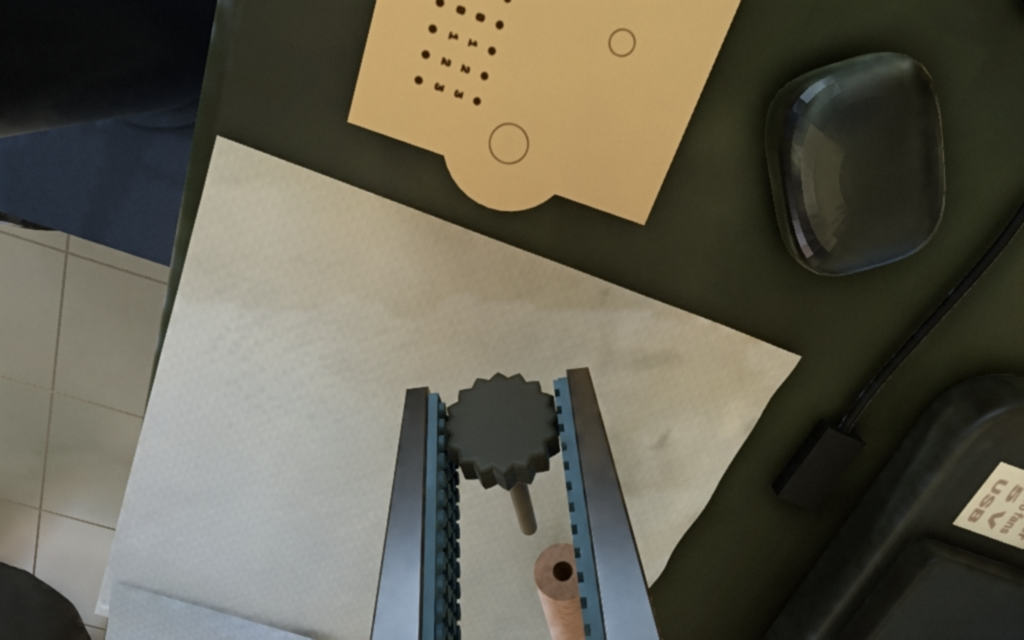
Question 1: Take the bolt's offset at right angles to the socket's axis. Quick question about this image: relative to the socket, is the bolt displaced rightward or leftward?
It's displaced leftward.

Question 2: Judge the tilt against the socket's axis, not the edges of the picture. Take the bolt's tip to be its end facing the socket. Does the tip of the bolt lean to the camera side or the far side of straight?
It leans to the far side, by 3°.

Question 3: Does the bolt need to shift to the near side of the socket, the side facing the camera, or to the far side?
near
